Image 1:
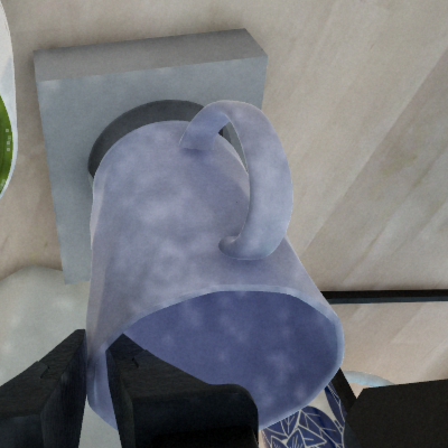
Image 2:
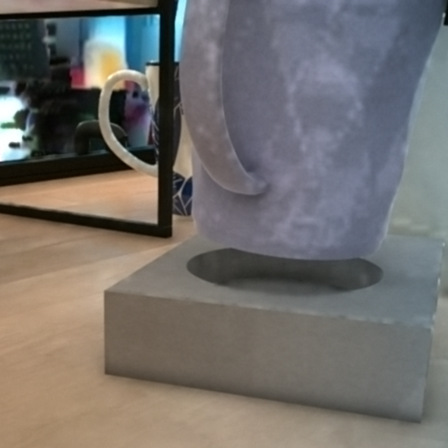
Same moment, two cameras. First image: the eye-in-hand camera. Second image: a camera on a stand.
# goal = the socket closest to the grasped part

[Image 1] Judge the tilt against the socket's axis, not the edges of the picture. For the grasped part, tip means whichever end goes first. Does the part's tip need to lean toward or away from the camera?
It needs to lean toward the camera.
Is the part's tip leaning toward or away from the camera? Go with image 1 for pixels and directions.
It's leaning away from the camera.
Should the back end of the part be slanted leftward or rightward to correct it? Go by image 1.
It should be slanted rightward.
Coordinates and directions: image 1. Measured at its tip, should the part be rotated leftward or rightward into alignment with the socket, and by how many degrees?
Leftward, 4°
